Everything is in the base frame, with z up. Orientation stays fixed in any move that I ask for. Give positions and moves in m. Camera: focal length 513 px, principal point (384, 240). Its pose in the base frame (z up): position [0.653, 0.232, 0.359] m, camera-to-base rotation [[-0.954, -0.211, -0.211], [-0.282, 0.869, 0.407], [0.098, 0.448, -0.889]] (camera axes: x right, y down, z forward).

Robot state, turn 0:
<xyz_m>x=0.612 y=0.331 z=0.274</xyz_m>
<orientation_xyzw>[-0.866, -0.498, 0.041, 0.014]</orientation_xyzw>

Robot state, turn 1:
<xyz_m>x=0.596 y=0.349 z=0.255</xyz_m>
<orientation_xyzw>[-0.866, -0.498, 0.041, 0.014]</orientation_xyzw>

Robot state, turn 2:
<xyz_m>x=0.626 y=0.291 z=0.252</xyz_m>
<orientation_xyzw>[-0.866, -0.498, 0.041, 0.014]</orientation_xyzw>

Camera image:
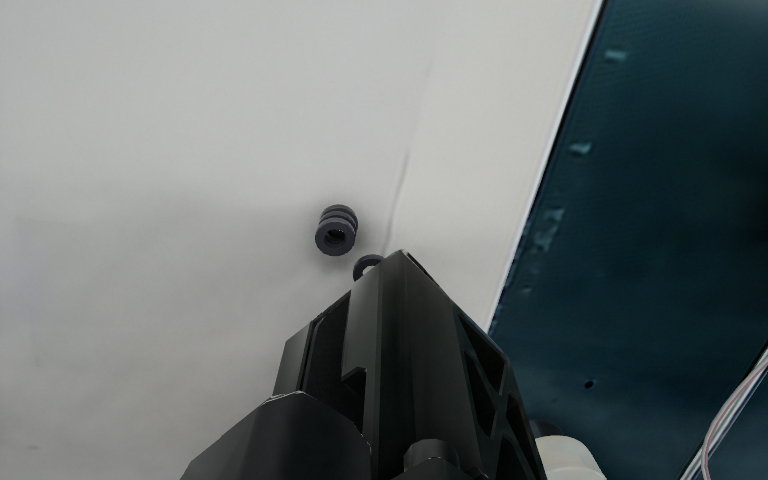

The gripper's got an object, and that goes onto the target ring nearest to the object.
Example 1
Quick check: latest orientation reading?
[-0.866, -0.498, 0.041, 0.014]
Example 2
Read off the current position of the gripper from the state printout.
x=0.626 y=0.291 z=0.252
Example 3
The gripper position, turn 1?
x=0.596 y=0.349 z=0.255
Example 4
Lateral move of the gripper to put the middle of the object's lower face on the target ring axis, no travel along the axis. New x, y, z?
x=0.637 y=0.286 z=0.252
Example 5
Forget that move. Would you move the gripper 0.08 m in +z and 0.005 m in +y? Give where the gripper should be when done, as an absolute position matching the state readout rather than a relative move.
x=0.626 y=0.296 z=0.332
